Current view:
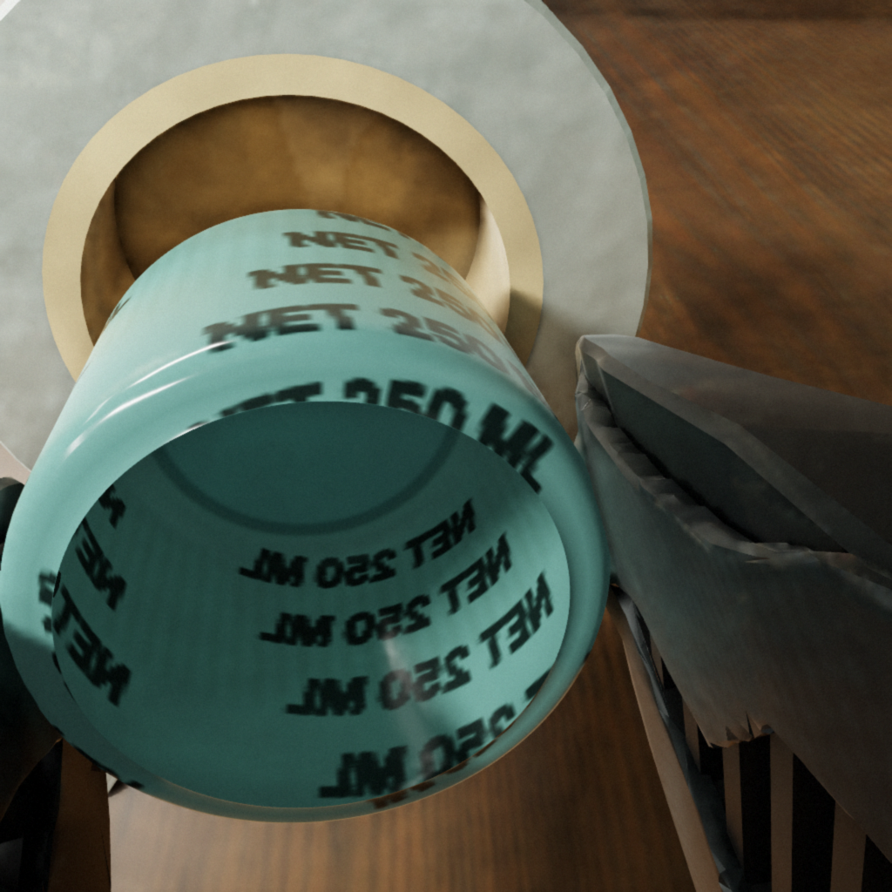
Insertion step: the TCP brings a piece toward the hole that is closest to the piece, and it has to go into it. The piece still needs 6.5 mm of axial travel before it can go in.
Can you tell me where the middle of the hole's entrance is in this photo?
[302, 309]

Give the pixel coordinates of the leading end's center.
[305, 398]

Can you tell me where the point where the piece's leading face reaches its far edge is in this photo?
[306, 557]

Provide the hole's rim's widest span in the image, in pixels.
430 px

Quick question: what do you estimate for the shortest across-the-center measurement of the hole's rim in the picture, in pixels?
378 px

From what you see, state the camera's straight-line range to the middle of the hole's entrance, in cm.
8.1 cm

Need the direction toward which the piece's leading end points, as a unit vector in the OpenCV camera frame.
[-0.16, -0.48, 0.86]

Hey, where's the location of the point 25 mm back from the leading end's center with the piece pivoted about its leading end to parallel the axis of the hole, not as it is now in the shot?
[307, 632]

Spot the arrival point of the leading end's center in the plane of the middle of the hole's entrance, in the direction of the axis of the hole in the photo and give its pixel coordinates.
[305, 356]

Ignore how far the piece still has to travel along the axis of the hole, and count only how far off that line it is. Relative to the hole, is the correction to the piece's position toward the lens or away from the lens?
Toward the lens

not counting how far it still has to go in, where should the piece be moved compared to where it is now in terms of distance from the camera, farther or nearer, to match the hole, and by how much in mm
nearer, 4 mm

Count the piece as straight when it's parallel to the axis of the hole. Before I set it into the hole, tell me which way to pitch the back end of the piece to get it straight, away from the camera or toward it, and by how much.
Away from the camera by 7°

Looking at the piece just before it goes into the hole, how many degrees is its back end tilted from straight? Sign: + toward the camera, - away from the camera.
+7°

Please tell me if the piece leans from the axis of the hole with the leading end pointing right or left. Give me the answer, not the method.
left

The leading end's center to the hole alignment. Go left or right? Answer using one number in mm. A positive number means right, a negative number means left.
0

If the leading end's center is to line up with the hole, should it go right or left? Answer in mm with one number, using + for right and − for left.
0

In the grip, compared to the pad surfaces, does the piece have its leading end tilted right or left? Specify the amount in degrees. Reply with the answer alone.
left, 4°
